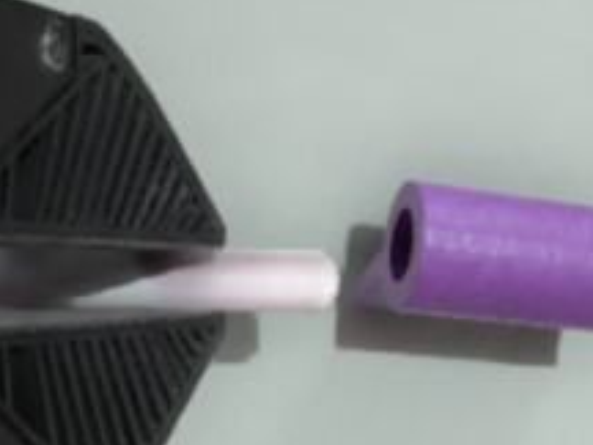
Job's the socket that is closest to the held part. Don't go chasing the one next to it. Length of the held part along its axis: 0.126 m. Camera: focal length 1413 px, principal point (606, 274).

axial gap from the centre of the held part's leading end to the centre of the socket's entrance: 13 mm

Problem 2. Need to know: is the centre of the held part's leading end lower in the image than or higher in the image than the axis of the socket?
lower

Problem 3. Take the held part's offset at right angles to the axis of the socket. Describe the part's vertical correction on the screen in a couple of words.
Move it up

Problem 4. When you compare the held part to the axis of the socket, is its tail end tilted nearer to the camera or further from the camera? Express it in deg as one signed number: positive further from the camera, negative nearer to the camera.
0
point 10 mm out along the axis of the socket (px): (340, 237)

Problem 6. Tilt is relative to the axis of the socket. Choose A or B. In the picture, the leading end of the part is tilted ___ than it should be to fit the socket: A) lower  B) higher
B

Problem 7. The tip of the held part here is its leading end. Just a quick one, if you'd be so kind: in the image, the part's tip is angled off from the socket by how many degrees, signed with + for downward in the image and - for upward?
-6°

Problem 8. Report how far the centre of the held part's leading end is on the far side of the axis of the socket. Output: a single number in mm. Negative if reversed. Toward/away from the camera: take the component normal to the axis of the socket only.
-11

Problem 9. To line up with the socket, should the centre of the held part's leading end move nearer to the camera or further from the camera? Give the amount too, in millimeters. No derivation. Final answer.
11 mm further
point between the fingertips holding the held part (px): (131, 279)
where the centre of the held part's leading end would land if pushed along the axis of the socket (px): (417, 290)
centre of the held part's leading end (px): (334, 281)
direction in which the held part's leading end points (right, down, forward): [0.90, 0.01, 0.43]
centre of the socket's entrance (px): (401, 244)
